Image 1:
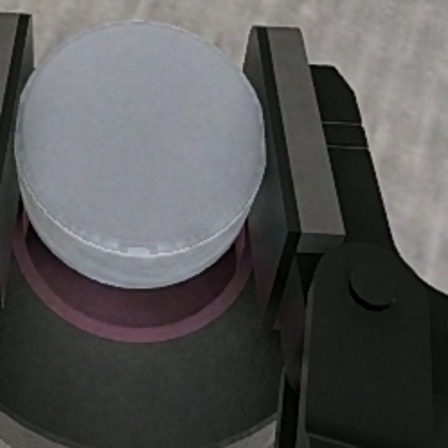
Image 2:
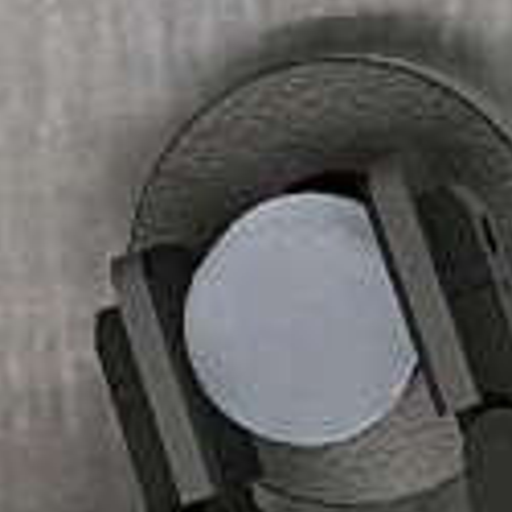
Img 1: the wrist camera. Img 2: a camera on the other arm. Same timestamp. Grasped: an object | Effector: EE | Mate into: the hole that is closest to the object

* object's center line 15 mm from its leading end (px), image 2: (300, 332)
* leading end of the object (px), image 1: (134, 171)
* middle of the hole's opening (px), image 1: (133, 216)
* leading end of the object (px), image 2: (318, 301)
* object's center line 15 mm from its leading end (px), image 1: (139, 130)
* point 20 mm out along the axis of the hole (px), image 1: (140, 147)

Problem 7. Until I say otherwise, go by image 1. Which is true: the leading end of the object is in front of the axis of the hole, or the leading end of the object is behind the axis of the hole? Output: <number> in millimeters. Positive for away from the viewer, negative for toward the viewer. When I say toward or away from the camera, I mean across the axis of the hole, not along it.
-0.6

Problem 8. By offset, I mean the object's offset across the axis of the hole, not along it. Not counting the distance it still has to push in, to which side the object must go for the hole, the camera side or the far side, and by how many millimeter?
To the far side, 0.6 mm.

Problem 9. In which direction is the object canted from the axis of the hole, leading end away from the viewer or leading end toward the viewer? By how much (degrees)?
away, 10 degrees

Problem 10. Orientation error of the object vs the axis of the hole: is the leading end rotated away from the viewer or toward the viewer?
away
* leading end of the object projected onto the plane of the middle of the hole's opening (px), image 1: (129, 219)

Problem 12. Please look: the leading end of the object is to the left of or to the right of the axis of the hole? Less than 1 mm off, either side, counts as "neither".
neither

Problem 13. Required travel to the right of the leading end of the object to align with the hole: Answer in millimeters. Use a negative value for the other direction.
0.5
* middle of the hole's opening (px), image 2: (341, 285)
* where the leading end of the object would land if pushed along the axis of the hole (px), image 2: (339, 290)
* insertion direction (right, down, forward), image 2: [0.19, -0.17, 0.97]
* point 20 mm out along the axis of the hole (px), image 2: (310, 302)

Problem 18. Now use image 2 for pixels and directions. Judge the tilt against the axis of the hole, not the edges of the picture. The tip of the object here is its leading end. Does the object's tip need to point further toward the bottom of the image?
Yes

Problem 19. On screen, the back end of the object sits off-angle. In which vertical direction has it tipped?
Down
